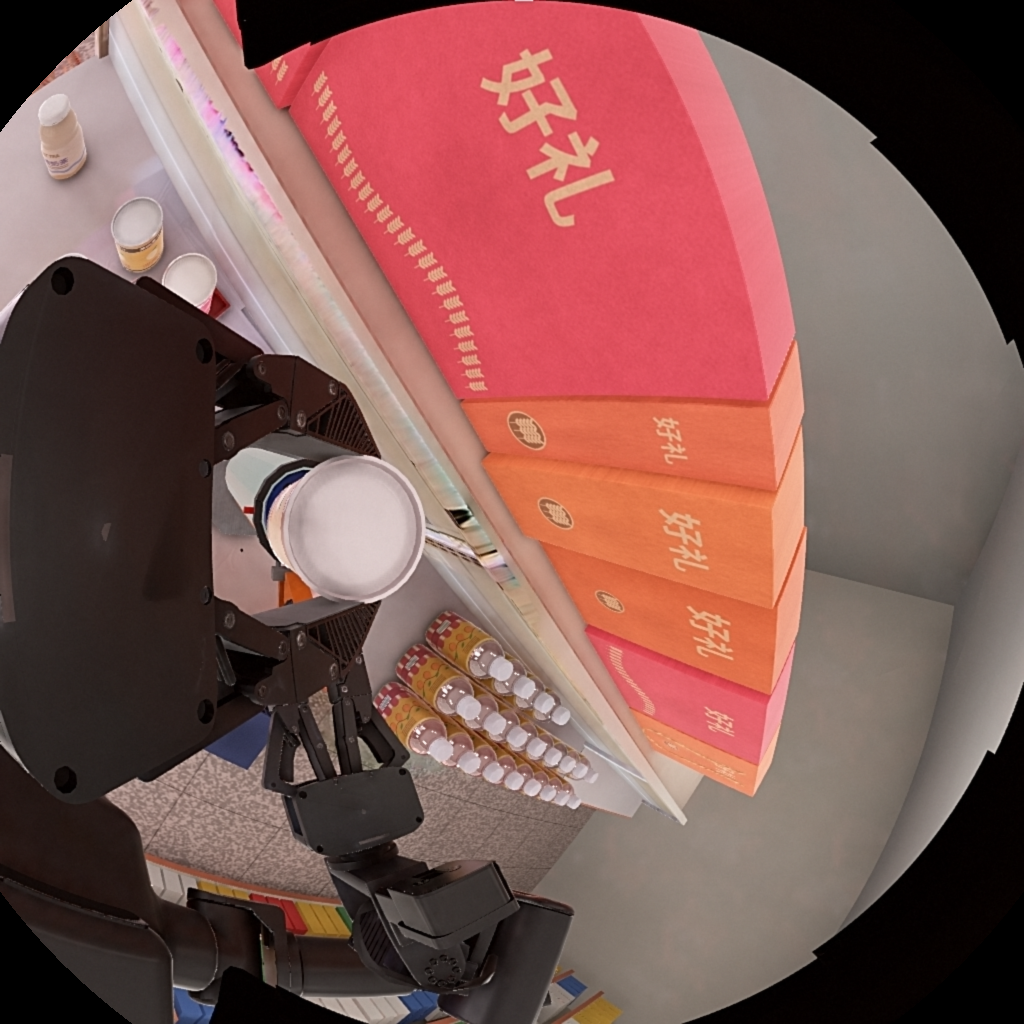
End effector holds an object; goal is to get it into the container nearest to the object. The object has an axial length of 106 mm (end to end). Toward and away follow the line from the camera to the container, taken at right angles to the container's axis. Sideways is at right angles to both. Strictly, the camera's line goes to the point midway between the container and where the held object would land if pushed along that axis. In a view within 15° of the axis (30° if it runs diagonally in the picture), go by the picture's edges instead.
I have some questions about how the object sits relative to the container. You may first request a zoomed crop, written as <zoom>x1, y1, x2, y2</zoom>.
<zoom>250, 440, 500, 690</zoom>
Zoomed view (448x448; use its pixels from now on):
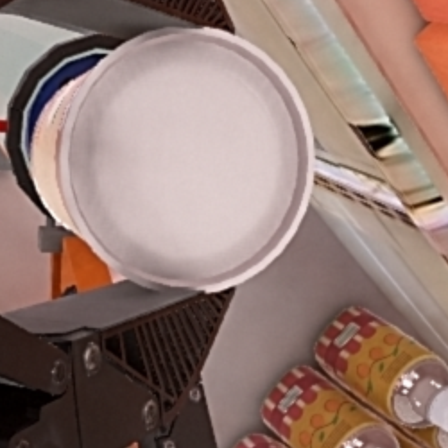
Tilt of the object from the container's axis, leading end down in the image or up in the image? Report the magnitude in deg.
5.6 deg down
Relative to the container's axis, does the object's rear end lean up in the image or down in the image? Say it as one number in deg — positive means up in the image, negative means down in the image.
+5.6
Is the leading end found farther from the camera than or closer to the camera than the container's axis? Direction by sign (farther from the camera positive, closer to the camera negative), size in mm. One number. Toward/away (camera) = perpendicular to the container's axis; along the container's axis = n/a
-3.2
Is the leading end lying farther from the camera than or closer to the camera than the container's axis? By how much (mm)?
3.2 mm closer
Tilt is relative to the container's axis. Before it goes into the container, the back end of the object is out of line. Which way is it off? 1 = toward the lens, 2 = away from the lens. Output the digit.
1
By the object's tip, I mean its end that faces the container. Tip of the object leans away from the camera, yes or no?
Yes
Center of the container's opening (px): (102, 134)
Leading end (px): (114, 156)
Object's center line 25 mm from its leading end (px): (127, 157)
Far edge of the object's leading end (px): (183, 202)
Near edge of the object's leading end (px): (44, 107)
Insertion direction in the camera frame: [-0.66, -0.17, 0.73]
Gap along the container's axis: 34.2 mm
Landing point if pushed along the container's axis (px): (90, 138)
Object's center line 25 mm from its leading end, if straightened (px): (135, 172)
